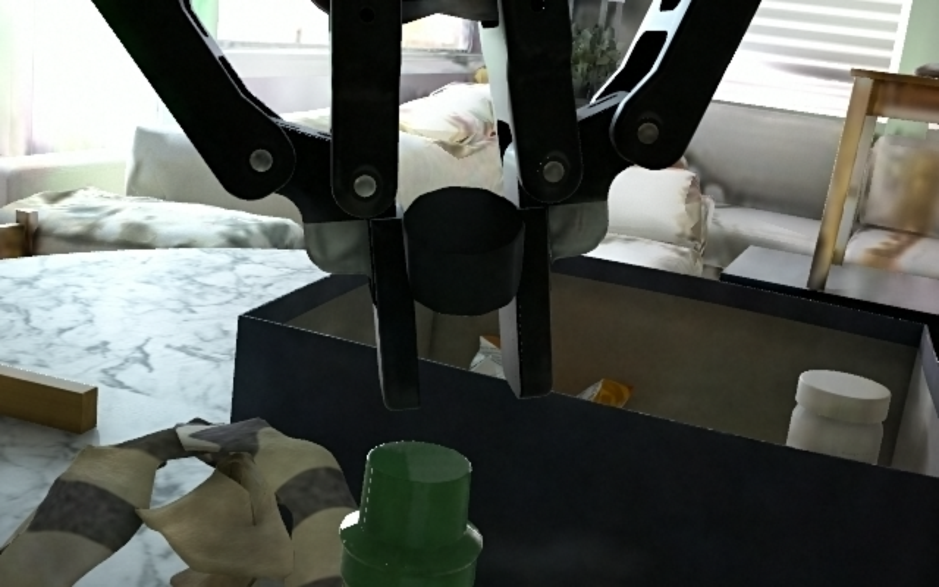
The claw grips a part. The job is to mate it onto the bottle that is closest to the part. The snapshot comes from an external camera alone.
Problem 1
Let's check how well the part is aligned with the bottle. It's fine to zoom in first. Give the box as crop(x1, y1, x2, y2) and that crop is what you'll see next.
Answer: crop(270, 197, 660, 587)
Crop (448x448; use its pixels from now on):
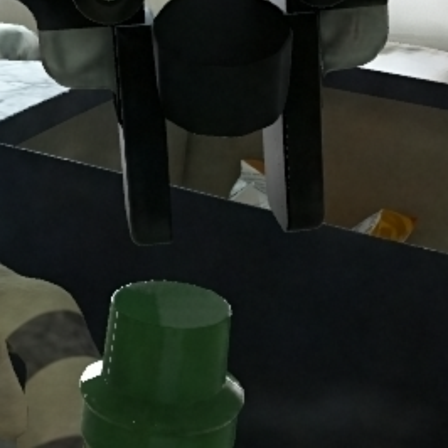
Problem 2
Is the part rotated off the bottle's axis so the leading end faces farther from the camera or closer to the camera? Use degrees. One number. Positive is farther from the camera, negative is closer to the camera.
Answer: 25
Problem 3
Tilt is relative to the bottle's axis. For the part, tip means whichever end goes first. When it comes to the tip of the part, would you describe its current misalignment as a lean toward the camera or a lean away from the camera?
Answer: Away
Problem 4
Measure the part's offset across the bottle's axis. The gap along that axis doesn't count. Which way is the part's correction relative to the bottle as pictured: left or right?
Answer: Left
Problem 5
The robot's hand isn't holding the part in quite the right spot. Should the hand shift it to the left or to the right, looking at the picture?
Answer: It should shift it to the left.
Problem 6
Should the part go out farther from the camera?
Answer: No
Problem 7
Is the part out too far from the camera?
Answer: Yes
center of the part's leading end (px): [220, 96]
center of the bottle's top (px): [171, 303]
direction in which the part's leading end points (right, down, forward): [-0.03, 0.77, 0.63]
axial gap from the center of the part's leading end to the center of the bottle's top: 33.8 mm
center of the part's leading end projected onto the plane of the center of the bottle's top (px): [198, 283]
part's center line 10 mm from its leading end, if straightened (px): [227, 37]
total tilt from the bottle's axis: 26 degrees
